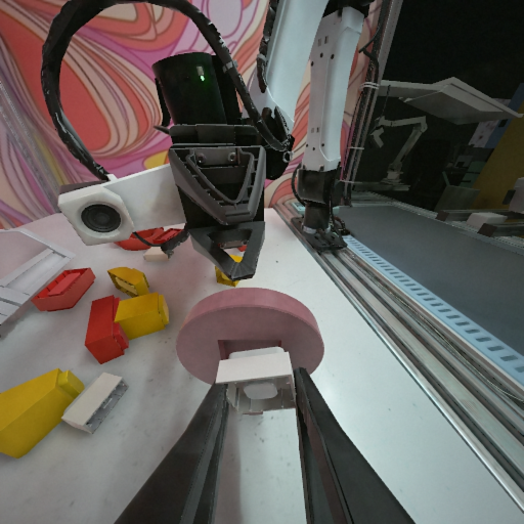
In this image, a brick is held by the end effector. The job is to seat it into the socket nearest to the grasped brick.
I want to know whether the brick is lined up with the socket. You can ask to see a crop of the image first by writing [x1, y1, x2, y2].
[180, 290, 330, 440]
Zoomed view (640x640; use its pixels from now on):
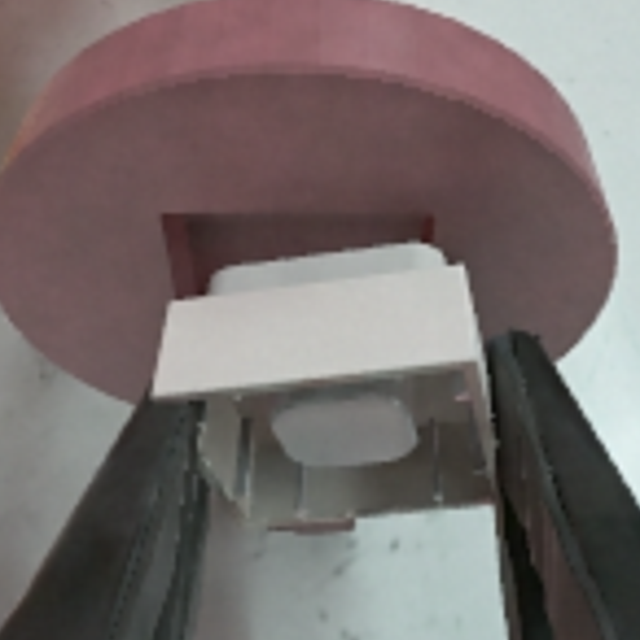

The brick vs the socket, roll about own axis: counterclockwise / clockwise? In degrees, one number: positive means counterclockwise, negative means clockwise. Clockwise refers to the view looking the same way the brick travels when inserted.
12

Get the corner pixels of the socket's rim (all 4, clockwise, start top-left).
(159, 213), (435, 215), (419, 358), (186, 357)

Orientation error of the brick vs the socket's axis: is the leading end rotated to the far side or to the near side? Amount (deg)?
1° to the far side

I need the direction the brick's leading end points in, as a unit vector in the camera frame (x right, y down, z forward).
[-0.01, -0.52, 0.86]

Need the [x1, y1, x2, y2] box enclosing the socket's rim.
[159, 213, 435, 358]

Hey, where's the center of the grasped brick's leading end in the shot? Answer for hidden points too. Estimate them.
(344, 318)

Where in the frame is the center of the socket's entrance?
(300, 292)

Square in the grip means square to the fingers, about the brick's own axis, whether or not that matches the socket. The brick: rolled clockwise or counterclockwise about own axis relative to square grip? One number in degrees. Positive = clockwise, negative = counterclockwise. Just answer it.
-12

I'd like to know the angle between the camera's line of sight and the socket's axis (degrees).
60

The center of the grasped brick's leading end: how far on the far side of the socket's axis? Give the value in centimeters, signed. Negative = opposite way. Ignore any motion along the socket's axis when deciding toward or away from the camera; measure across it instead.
-0.45

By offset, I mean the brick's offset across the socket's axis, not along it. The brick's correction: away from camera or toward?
Away from the camera.

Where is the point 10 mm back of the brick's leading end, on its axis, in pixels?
(344, 410)

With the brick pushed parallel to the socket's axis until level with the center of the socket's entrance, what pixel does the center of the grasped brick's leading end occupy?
(344, 273)

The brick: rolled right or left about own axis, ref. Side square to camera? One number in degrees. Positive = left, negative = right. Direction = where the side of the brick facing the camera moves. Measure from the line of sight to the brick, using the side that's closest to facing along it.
12

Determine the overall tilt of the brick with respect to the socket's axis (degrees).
1
